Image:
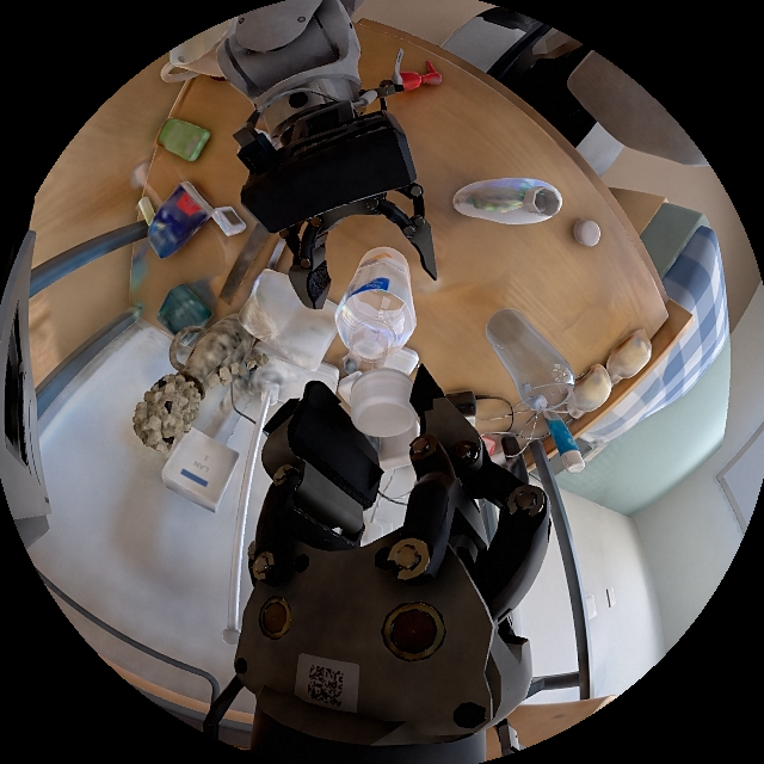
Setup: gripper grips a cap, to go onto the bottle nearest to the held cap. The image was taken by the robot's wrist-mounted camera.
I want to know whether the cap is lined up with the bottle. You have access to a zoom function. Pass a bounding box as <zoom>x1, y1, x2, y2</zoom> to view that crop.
<zoom>300, 310, 440, 450</zoom>
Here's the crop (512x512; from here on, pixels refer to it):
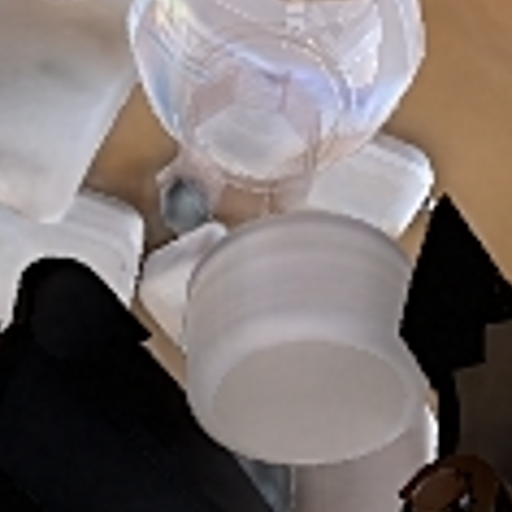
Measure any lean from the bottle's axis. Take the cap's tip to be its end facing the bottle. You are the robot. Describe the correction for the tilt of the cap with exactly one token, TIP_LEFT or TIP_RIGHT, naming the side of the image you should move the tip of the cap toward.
TIP_RIGHT
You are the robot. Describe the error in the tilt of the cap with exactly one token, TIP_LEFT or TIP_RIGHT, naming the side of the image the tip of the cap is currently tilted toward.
TIP_LEFT
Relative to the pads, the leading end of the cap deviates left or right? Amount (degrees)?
right, 0.4°
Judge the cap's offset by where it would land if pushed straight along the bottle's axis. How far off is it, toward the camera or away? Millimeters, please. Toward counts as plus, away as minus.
+6.8 mm
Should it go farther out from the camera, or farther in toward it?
Farther out from the camera, 6.8 mm.
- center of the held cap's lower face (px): (302, 294)
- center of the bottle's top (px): (246, 161)
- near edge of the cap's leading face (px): (318, 208)
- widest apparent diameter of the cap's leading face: 231 px
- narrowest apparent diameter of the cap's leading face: 158 px
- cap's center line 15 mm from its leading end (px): (308, 388)
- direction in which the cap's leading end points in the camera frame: [-0.05, -0.71, 0.70]
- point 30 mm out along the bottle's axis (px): (227, 273)
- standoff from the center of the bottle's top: 40.9 mm
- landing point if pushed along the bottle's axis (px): (314, 134)
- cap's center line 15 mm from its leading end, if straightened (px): (296, 376)
